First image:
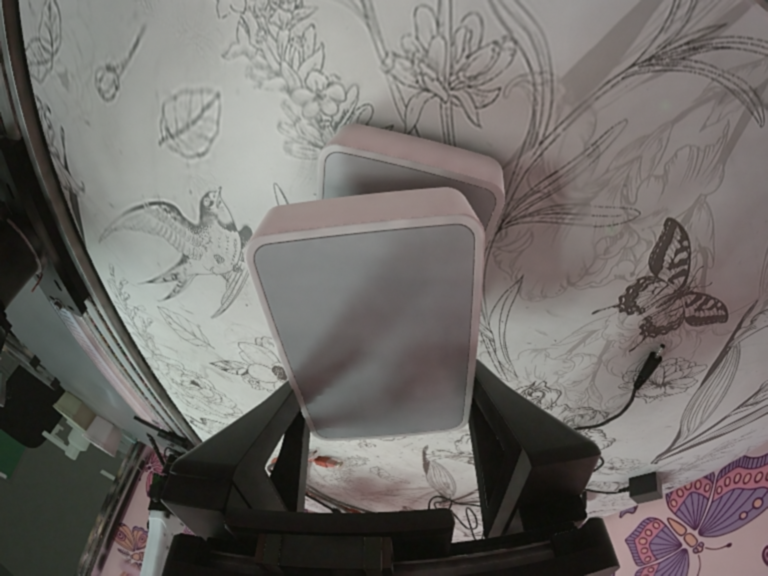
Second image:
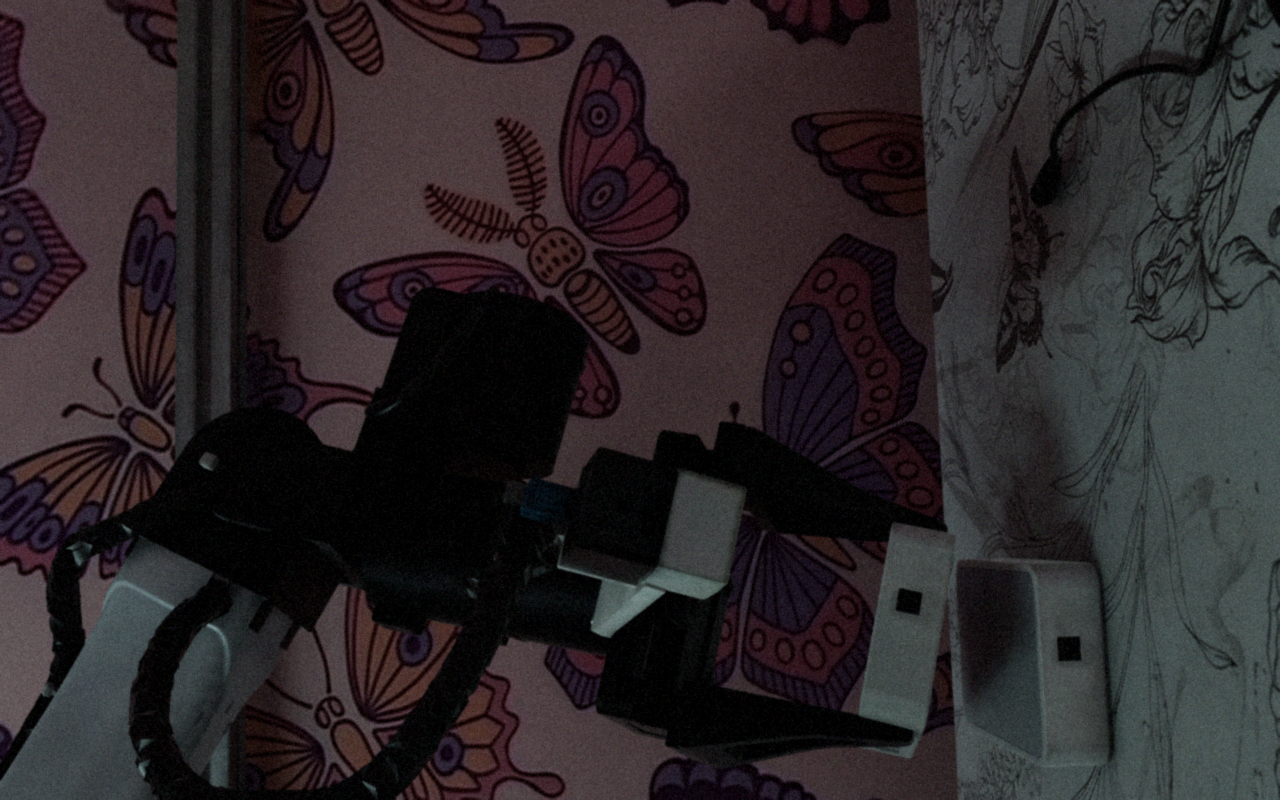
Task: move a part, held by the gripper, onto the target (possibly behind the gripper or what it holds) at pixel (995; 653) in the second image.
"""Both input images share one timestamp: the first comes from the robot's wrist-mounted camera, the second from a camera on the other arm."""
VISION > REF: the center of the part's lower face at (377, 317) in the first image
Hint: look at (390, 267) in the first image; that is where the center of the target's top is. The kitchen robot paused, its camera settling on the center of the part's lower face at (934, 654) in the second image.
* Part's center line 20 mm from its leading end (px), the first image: (378, 354)
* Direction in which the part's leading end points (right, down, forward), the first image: [-0.03, -0.57, 0.82]
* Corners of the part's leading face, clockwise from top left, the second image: (959, 529), (928, 726), (912, 761), (939, 597)
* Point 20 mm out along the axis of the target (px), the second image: (941, 654)
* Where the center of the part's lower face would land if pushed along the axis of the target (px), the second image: (998, 652)
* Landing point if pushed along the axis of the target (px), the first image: (390, 274)
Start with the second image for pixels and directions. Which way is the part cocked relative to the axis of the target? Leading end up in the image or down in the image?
Down
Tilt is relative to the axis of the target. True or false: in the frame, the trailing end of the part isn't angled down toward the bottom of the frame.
True
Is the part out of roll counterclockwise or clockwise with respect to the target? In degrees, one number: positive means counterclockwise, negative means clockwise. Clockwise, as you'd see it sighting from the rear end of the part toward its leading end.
15
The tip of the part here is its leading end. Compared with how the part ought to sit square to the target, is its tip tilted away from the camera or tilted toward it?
Toward it
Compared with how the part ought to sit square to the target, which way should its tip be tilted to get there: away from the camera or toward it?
Away from the camera
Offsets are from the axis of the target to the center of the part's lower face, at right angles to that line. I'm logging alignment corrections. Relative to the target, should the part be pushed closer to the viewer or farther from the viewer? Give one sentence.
It should be pushed farther from the viewer.
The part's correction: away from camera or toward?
Away from the camera.
